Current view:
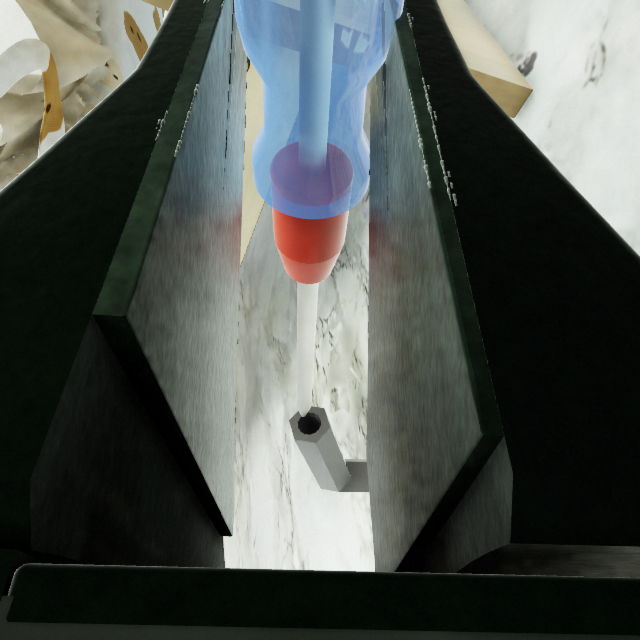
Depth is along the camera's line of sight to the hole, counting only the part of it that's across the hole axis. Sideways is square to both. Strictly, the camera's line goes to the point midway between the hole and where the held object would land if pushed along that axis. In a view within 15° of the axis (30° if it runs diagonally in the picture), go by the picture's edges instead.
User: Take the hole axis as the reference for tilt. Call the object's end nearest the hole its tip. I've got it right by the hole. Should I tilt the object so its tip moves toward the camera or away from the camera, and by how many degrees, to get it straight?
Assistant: Tip toward the camera, 8°
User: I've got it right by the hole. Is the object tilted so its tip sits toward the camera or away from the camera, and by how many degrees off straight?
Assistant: Tip away from the camera, 8°
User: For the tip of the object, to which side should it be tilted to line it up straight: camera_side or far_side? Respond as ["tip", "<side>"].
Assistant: ["tip", "camera_side"]
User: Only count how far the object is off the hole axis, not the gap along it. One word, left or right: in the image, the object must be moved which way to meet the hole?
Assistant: right
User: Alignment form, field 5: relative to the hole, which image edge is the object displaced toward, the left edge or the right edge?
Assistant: Left edge
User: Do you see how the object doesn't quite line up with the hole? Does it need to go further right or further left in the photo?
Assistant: It needs to go further right.
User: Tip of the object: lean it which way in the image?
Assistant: Right
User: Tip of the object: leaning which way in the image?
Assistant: Left
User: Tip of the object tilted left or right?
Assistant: Left
